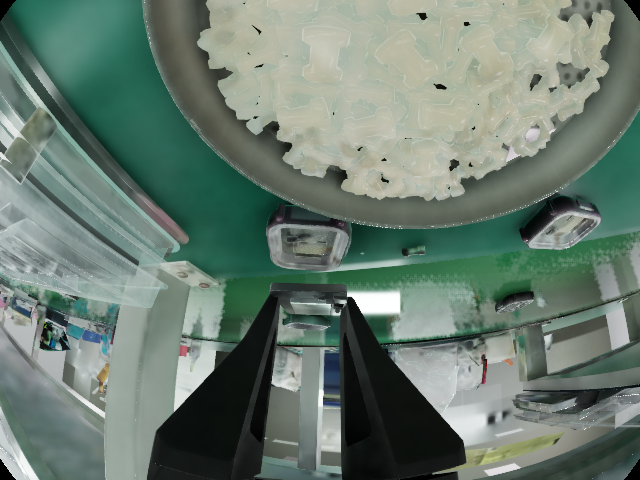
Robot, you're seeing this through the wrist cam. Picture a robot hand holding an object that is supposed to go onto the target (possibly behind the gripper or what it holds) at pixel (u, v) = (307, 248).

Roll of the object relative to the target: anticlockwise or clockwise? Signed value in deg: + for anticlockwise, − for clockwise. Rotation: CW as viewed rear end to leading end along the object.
10

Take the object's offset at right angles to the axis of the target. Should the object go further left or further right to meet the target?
left

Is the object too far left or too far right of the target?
right

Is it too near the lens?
No

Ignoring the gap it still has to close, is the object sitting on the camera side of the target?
No

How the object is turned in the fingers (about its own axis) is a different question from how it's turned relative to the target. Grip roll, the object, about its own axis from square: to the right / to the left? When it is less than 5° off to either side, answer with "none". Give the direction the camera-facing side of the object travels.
Left

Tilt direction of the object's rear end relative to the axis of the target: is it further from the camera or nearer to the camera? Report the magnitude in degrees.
1° further

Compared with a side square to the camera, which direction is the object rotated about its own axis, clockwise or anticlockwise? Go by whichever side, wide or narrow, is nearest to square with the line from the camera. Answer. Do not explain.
Anticlockwise

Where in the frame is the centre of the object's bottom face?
(312, 297)

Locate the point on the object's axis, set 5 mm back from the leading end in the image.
(312, 309)

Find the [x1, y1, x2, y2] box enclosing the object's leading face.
[268, 282, 347, 309]

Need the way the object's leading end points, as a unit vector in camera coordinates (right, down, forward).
[0.05, -0.88, 0.48]

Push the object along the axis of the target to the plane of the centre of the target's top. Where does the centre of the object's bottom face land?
(315, 251)

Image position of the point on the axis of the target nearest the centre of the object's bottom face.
(304, 296)

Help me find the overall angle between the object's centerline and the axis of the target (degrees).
1

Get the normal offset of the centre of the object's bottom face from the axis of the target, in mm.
4.2
